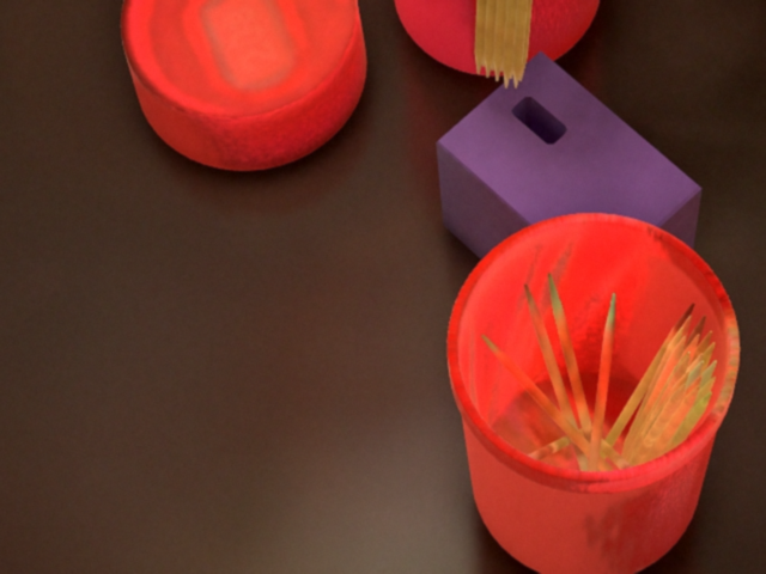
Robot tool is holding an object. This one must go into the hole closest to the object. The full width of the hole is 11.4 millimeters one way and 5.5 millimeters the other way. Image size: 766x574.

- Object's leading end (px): [499, 78]
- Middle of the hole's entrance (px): [539, 120]
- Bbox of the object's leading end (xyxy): [476, 64, 522, 93]
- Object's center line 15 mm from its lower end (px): [501, 36]
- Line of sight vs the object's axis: 32°
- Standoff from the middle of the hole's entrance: 0.0097 m
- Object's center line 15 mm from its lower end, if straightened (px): [497, 39]
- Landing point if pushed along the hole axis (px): [500, 103]

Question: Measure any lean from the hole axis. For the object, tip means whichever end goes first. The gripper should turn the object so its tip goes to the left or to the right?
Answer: So the tip goes to the right.

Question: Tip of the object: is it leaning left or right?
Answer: Left.

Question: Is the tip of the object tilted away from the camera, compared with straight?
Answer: No

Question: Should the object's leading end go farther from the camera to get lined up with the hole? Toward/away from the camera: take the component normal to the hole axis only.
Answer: No

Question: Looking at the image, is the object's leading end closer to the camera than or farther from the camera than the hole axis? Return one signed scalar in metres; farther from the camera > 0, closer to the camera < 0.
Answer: 0.0040

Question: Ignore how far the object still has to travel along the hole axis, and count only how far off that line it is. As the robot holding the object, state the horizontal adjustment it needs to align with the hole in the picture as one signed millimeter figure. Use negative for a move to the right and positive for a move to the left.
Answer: -7.7 mm

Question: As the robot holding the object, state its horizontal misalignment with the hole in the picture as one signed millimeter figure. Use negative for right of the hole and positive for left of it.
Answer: +7.7 mm

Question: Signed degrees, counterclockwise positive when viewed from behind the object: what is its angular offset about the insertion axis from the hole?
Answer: +17

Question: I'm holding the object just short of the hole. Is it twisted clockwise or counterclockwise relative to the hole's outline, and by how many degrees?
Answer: Counterclockwise, 17 degrees.

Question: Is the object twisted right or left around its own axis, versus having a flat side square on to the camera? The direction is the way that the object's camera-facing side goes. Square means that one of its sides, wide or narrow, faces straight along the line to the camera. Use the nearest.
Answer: Left
